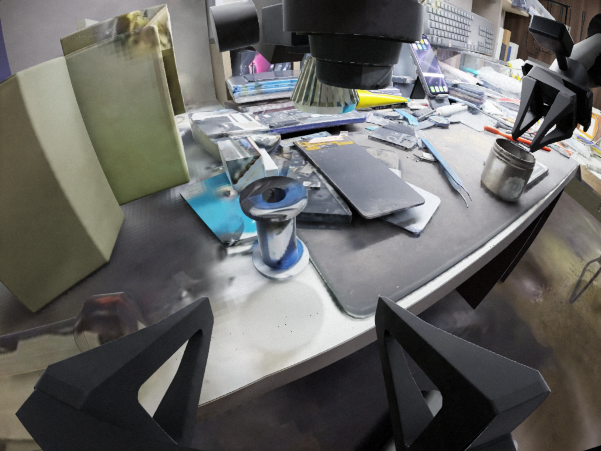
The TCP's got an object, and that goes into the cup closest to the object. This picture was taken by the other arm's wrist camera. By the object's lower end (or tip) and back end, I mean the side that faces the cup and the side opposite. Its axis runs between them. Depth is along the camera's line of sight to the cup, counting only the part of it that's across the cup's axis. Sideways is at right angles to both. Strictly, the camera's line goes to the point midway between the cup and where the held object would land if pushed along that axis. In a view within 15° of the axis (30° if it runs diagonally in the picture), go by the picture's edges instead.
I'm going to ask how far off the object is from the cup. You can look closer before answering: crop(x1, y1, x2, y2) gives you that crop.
crop(460, 100, 560, 200)
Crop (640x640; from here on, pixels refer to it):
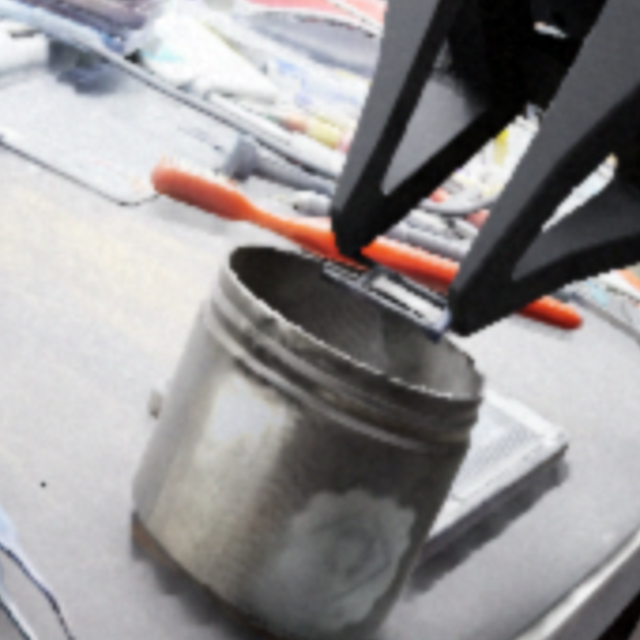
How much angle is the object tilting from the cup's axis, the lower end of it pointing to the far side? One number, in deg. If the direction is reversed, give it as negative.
11.8
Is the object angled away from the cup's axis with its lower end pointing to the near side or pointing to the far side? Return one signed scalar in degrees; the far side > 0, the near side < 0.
11.8
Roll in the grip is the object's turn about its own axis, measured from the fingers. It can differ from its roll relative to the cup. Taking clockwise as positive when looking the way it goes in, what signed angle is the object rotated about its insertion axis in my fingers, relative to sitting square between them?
-12.9°
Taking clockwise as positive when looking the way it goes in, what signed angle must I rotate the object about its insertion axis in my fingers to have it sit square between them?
12.9°
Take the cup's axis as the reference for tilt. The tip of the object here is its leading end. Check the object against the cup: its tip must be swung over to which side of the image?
Left
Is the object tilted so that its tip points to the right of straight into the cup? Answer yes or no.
yes
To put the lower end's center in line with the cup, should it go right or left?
left
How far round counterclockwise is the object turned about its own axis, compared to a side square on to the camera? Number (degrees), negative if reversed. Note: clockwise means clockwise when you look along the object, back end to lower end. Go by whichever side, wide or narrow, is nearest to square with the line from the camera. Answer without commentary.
-13.4
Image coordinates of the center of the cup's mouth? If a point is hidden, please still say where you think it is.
(357, 316)
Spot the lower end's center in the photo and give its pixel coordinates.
(391, 298)
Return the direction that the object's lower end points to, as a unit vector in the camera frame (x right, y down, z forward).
[0.23, 0.67, 0.71]
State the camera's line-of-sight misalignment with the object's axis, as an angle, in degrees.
63.4
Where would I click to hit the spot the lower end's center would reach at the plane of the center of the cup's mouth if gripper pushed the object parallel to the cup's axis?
(382, 322)
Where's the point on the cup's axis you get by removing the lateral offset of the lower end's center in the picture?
(366, 291)
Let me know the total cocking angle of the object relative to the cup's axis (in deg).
12.9
